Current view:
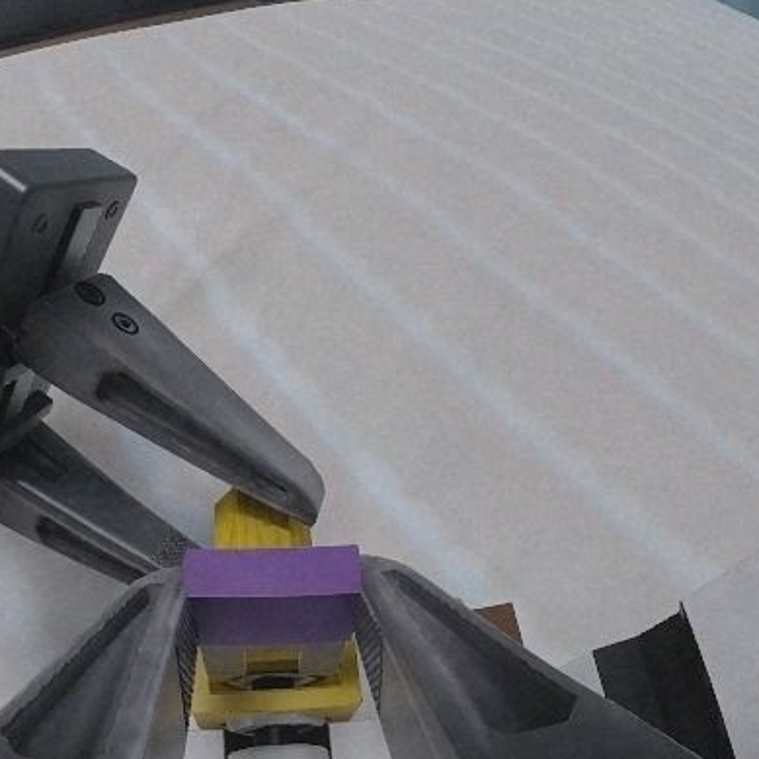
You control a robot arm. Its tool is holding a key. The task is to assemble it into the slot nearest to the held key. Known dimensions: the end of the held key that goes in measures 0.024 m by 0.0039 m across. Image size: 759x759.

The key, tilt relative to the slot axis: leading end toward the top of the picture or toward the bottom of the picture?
down
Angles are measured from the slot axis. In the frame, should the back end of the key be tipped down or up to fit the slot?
down
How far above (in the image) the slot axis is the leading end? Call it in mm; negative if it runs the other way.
0.3
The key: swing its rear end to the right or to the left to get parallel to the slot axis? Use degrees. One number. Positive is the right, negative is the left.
1
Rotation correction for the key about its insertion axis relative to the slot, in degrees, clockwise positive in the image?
-2
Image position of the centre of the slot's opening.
(274,676)
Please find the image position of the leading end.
(272,671)
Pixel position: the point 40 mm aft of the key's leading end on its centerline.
(272,579)
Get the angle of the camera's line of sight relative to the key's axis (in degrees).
19°
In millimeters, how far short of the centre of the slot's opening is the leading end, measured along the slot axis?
Unclear from nearly end-on: about 0 to 12 mm. A side view would help.
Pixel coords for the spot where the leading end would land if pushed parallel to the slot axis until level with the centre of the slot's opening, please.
(272,674)
